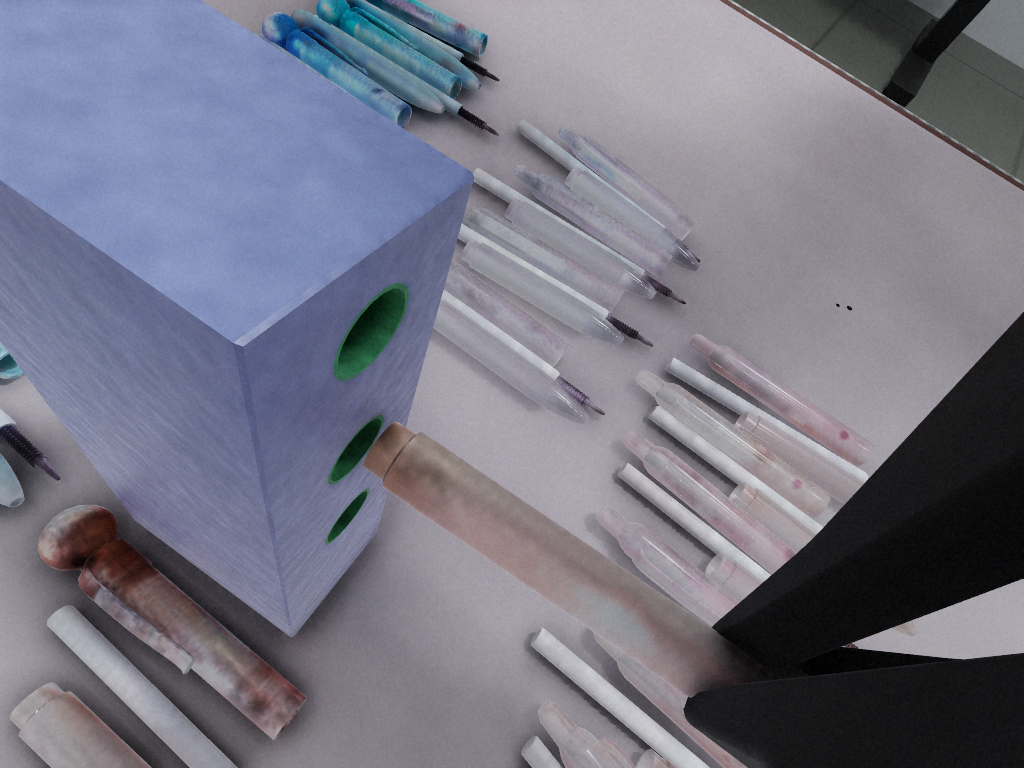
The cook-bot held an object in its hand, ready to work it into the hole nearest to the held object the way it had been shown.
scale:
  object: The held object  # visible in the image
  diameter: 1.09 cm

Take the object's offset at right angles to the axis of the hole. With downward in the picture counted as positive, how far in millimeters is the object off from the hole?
-3 mm
